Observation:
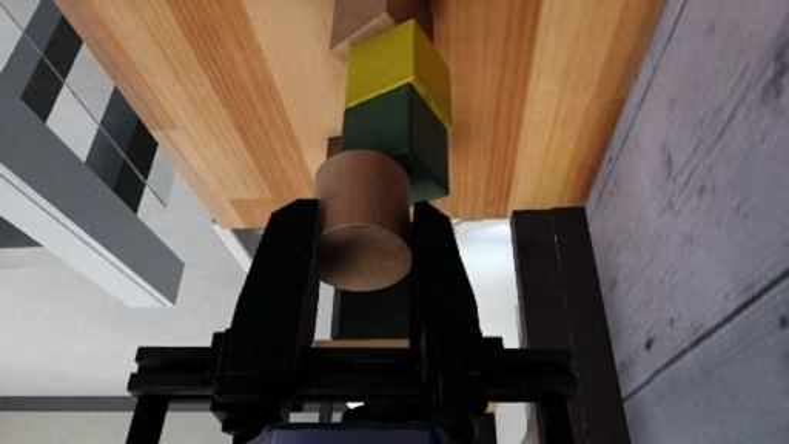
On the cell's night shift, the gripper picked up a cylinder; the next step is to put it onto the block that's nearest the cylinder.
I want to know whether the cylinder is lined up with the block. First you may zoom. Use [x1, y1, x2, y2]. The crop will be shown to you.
[270, 50, 570, 350]
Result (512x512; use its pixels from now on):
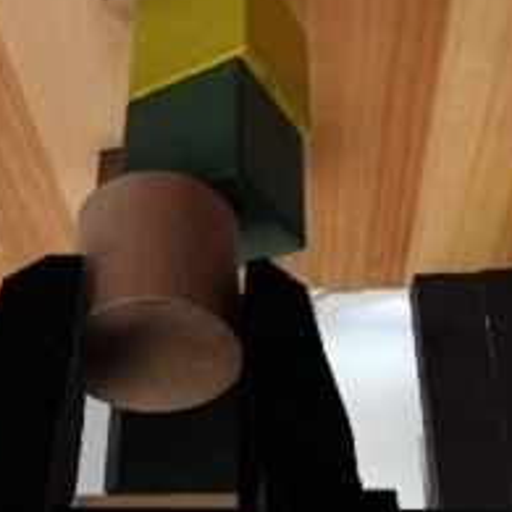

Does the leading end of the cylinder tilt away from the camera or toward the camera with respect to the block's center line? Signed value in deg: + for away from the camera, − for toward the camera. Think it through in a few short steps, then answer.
If it were straight, the cylinder would be seen about 56° from end-on
It's seen about 44° from end-on
Its back end leans 56 - 44 = 12° toward the camera, so its leading end points away from the camera
Answer: 12

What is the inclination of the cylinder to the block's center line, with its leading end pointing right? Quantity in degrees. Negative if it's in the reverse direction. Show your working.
Leading end at (156, 232)
20 mm back along its center line: (154, 318)
If it were straight, that would be at (150, 332)
The difference has a component of 3.6 px right
At about 6.14 px/mm, that's 3.6 / 6.14 = 0.6 mm
Its back end leans asin(0.6 / 20) = 2° that way, so its leading end points left
Answer: -2

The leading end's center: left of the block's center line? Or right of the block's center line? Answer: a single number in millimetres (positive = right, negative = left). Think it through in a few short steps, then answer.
Leading end at (156, 232), block at (213, 235)
Gap along the axis ≈ 4.7 mm
Pushed straight on, it lands at (157, 210)
Its miss has a component of 56.4 px left
Scale that way ≈ 5.48 px/mm
Offset = 56.4 / 5.48 = 10.3 mm
Answer: -10.3

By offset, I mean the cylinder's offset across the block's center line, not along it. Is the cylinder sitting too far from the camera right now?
No

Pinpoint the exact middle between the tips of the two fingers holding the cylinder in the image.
(154, 306)

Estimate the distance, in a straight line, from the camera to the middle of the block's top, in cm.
16.8 cm

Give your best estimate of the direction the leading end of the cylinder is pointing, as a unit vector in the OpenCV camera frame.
[-0.02, -0.74, 0.67]

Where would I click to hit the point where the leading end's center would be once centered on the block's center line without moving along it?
(212, 257)
